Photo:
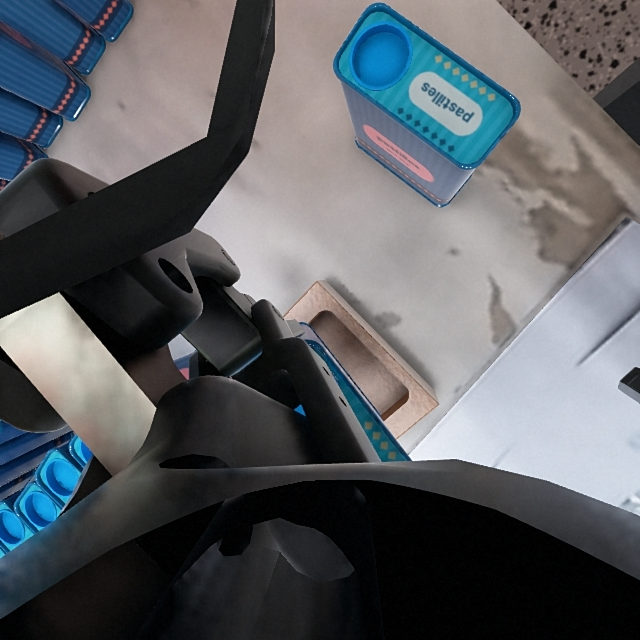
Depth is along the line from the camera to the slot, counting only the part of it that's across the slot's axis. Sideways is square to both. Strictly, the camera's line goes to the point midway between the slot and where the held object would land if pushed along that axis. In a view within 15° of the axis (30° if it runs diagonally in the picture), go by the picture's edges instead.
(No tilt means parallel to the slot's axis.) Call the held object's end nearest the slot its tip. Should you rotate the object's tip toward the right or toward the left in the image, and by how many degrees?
Toward the right, 12°
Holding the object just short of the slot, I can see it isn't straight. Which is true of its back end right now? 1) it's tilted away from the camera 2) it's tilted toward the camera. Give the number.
2
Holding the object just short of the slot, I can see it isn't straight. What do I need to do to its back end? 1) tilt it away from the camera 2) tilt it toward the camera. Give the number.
1
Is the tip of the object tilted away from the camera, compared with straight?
Yes
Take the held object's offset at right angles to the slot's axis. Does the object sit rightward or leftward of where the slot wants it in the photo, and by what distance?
Leftward, 9.7 mm
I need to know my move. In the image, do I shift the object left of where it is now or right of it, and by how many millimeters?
Right of it, 9.7 mm
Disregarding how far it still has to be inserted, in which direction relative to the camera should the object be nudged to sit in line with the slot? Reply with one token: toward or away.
toward
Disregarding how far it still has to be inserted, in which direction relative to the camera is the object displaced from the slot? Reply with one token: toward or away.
away
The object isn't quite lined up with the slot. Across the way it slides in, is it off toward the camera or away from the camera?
away
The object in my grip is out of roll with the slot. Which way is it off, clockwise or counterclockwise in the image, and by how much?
Clockwise, by 7°.
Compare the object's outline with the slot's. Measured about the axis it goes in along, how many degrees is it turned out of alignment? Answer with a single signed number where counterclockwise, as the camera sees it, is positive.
-7 degrees
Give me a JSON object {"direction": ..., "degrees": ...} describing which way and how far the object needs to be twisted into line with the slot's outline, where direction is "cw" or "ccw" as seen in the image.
{"direction": "ccw", "degrees": 7}
